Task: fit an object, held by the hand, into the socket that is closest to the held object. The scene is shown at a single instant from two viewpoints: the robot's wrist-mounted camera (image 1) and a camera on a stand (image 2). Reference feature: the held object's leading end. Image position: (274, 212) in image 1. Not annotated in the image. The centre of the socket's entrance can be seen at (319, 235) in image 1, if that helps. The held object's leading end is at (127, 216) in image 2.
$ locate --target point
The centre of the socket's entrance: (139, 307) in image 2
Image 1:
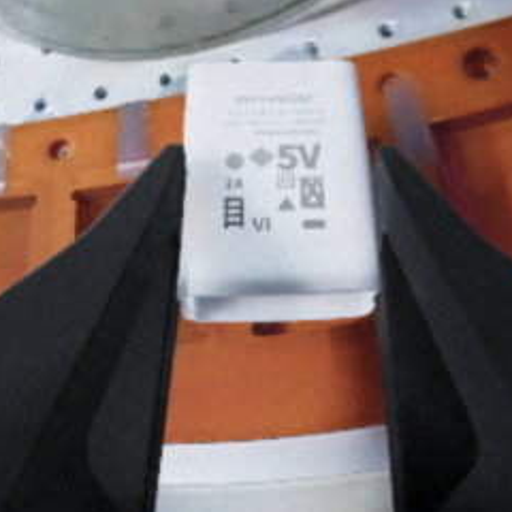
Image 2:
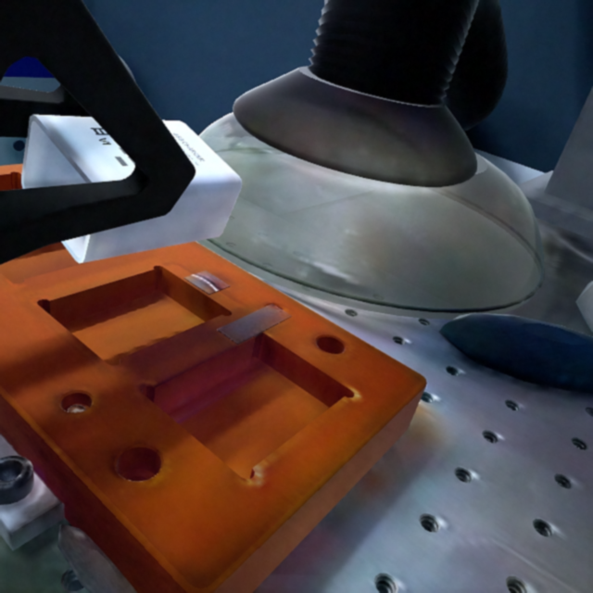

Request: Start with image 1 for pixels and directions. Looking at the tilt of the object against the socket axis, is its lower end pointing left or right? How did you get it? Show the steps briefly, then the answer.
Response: Lower end at (274, 212)
20 mm back along its center line: (276, 173)
If it were straight, that would be at (247, 179)
The difference has a component of 28.0 px right
At about 5.52 px/mm, that's 28.0 / 5.52 = 5.1 mm
Its top leans asin(5.1 / 20) = 15° that way, so its lower end points left
Answer: left

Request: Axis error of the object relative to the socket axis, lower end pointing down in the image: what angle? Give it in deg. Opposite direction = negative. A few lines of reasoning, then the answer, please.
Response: Lower end at (274, 212)
20 mm back along its center line: (276, 173)
If it were straight, that would be at (247, 179)
The difference has a component of 4.1 px up in the image
At about 5.19 px/mm, that's 4.1 / 5.19 = 0.8 mm
Its top leans asin(0.8 / 20) = 2° that way, so its lower end points down in the image
Answer: 2

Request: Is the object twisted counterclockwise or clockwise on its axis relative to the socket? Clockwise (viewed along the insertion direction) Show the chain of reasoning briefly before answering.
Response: Across its lower end, its midline runs from (193, 213) to (354, 209)
Matched to the socket, that would run from (193, 218) to (353, 204)
So it's rolled about 4° clockwise
Answer: clockwise

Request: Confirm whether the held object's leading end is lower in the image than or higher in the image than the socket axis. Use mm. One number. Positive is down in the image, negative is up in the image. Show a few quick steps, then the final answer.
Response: Lower end at (274, 212), socket at (319, 235)
Gap along the axis ≈ 30.3 mm
Pushed straight in, it lands at (303, 248)
Its miss has a component of 11.8 px down in the image
Scale that way ≈ 3.83 px/mm
Offset = 11.8 / 3.83 = 3.1 mm
Answer: 3.1

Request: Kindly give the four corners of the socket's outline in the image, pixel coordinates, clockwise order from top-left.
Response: (237, 163), (379, 134), (414, 311), (252, 338)

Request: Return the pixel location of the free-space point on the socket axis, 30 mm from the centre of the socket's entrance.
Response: (294, 197)

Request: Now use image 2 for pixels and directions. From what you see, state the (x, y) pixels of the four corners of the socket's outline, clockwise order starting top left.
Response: (33, 301), (159, 264), (234, 313), (110, 367)

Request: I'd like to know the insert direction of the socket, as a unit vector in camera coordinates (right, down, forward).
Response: [-0.20, 0.85, 0.49]

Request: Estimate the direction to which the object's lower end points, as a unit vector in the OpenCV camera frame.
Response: [-0.40, 0.71, 0.58]

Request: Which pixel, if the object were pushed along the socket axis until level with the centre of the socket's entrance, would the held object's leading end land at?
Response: (123, 303)

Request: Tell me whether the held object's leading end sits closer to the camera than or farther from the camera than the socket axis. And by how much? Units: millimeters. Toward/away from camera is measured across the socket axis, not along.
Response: 1.8 mm farther
